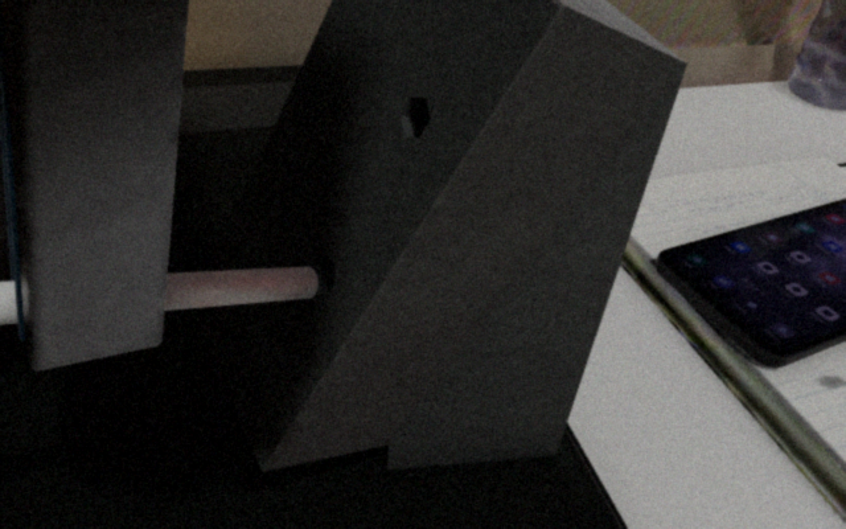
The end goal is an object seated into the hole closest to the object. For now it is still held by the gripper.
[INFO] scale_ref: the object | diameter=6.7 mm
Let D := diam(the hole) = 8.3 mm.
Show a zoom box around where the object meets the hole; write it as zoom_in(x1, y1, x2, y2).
zoom_in(210, 160, 420, 370)
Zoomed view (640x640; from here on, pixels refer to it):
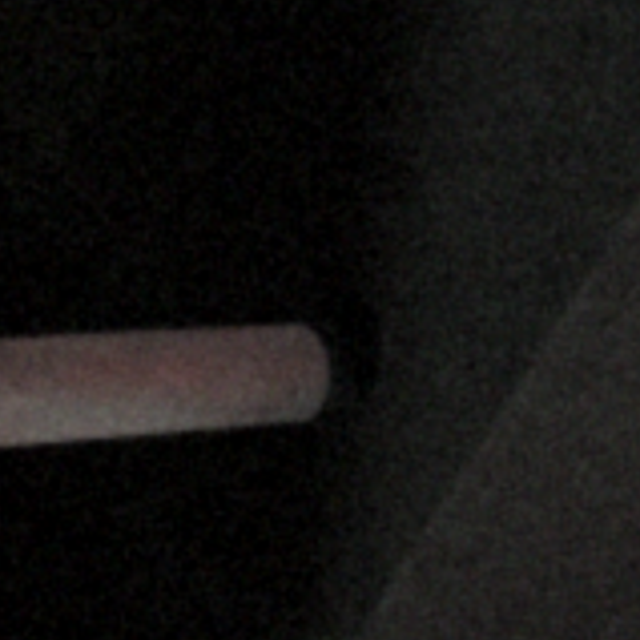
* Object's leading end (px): (306, 371)
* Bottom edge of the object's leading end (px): (308, 420)
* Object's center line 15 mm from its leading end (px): (109, 385)
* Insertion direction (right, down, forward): [0.73, 0.02, 0.68]
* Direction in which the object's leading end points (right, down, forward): [0.75, -0.04, 0.66]
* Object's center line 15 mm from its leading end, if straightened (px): (112, 372)
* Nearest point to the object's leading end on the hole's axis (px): (319, 348)

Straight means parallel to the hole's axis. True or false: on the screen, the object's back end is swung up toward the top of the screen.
False

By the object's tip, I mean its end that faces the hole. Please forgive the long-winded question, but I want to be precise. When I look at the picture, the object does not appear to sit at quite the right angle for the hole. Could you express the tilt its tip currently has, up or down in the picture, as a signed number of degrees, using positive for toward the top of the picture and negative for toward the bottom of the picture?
+3°

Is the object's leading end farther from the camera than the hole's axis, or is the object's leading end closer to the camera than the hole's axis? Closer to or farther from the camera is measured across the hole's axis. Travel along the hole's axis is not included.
Farther

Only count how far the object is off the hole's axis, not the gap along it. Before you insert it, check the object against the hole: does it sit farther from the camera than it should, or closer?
Farther
